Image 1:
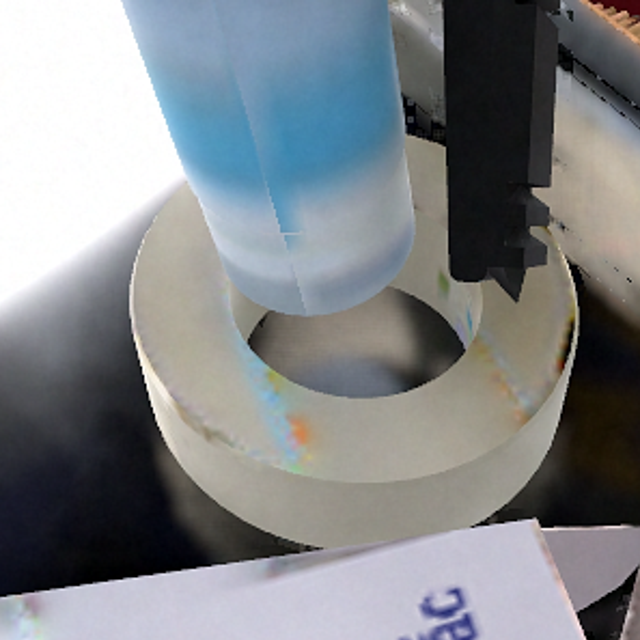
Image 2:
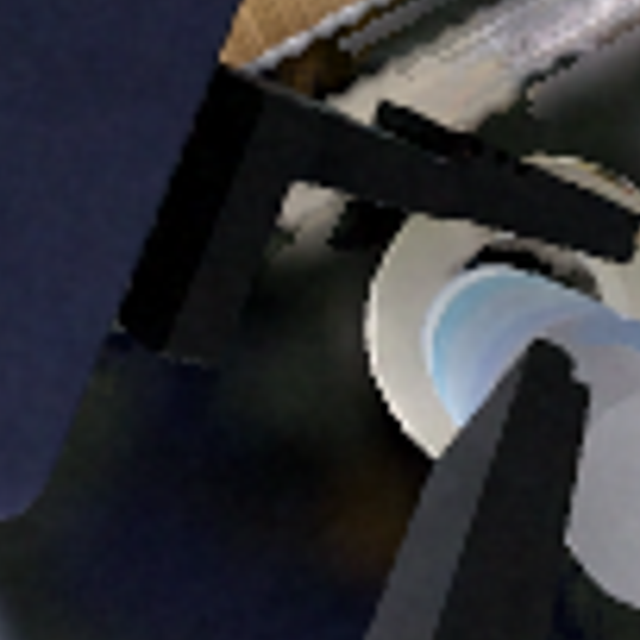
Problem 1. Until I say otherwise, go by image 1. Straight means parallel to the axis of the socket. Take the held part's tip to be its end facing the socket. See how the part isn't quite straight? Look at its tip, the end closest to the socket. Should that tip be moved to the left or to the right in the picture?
Left
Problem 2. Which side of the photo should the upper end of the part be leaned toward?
The right.
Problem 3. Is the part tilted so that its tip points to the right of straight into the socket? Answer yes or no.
yes
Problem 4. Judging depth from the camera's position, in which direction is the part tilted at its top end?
Toward the camera's position
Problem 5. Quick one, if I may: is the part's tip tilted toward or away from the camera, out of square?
Away
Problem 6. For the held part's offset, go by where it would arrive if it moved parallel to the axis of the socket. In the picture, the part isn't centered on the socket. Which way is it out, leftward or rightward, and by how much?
Leftward, 4.0 mm
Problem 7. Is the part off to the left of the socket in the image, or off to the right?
It's off to the left.
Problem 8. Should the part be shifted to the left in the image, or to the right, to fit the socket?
It should be shifted to the right.
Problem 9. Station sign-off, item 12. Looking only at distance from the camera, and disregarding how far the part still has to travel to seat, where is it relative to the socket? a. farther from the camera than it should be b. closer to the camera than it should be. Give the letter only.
a
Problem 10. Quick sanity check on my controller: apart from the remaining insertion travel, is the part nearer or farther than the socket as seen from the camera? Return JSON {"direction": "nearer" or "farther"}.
{"direction": "farther"}
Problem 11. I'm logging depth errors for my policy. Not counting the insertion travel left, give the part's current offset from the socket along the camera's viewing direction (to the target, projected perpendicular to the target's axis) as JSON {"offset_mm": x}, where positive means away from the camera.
{"offset_mm": 5.8}
